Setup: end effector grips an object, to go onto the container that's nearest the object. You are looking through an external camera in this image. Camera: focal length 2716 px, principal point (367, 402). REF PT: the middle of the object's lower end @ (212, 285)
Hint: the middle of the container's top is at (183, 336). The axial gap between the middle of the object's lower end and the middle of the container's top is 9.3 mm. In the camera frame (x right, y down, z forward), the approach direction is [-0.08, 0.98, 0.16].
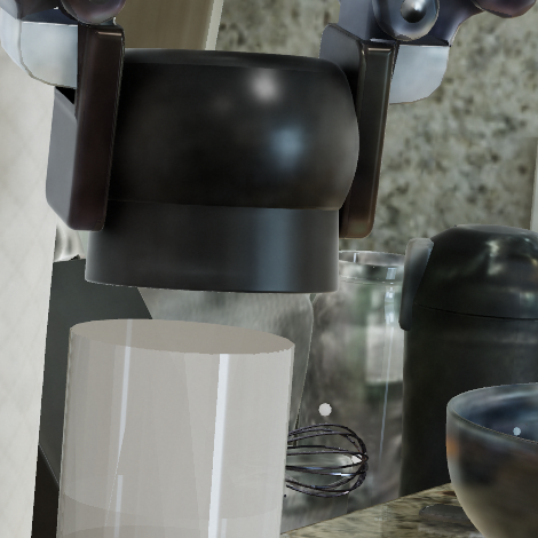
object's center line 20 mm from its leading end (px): (216, 179)
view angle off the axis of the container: 82°
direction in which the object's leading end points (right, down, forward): [-0.05, 1.00, 0.09]
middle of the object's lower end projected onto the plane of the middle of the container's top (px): (208, 334)
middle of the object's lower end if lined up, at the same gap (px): (186, 286)
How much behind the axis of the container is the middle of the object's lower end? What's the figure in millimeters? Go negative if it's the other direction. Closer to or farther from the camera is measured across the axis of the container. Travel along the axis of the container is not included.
4.0
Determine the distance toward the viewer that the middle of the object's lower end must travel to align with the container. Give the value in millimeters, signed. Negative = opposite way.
4.0
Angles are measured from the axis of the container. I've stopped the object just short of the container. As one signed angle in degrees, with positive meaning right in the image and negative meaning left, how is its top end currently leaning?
-2°
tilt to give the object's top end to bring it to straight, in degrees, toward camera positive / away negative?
+4°
